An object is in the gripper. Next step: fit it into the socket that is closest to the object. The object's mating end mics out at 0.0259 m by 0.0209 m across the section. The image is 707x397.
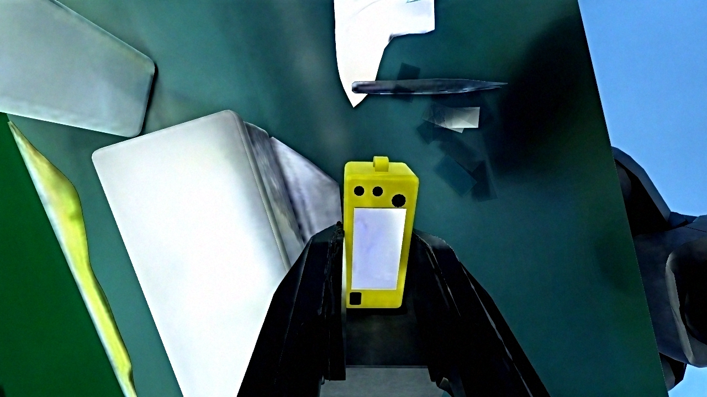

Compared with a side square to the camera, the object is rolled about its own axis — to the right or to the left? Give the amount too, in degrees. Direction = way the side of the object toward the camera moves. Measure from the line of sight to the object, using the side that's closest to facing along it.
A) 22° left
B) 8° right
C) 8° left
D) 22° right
B

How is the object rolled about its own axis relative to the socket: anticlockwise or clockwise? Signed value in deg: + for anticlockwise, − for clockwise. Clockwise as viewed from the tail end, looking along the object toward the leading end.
1

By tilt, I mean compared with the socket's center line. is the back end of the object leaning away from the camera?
yes

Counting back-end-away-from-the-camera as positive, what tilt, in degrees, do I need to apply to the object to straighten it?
-5 degrees

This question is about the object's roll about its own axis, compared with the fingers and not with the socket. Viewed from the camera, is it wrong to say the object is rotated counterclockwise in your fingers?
No

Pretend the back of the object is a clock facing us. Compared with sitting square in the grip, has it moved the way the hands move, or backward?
It has moved backward, 2°.

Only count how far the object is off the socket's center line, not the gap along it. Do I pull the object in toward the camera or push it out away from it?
Push it out away from the camera, 2.1 mm.

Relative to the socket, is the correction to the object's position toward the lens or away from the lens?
Away from the lens

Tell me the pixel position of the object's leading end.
[370, 292]

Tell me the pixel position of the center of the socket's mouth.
[373, 293]

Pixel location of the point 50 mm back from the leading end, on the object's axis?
[377, 194]

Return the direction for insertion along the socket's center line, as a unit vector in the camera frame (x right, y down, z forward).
[-0.03, 0.89, 0.46]

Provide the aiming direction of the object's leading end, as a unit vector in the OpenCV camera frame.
[-0.03, 0.92, 0.39]

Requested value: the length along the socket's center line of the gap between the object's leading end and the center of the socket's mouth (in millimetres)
2.4 mm

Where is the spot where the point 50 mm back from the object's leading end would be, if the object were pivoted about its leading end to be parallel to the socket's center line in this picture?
[378, 198]
